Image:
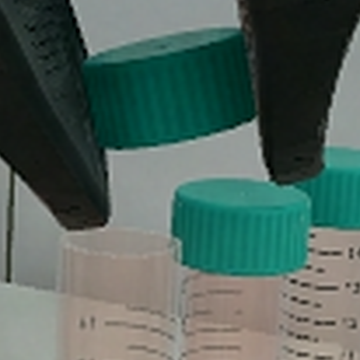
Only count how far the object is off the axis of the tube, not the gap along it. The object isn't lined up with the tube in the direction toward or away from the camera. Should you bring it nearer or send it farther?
Farther

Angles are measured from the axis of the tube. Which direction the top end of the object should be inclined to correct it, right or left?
It should be inclined to the right.

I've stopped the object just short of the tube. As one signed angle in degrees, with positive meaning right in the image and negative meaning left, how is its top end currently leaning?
-14°

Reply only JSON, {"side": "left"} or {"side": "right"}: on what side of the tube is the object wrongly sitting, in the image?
{"side": "right"}
